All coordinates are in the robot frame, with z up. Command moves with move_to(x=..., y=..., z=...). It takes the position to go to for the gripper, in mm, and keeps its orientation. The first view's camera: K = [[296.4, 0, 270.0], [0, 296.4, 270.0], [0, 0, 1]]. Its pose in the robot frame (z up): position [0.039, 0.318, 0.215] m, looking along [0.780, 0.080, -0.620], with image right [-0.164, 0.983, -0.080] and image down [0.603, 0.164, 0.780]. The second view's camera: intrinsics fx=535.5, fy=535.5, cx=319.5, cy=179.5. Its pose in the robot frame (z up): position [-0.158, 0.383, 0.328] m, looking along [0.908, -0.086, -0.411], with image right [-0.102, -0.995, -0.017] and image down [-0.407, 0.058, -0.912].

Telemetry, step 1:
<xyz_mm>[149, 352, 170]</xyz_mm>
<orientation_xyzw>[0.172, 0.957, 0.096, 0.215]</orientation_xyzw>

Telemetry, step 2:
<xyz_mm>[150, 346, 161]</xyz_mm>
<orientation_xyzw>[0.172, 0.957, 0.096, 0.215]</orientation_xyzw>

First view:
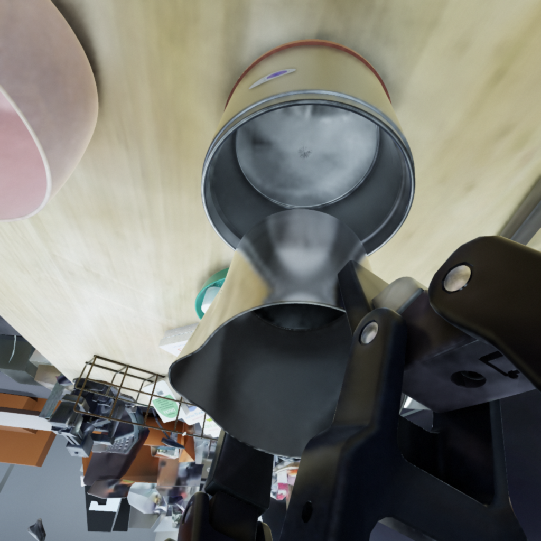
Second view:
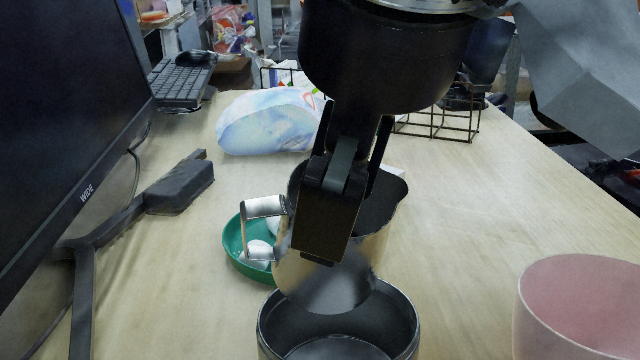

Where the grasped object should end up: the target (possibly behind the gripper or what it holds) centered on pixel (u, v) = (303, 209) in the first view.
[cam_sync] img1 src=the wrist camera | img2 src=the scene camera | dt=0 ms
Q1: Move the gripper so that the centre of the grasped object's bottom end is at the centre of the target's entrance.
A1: move_to(x=119, y=341, z=139)
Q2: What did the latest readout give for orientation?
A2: [0.172, 0.957, 0.096, 0.215]
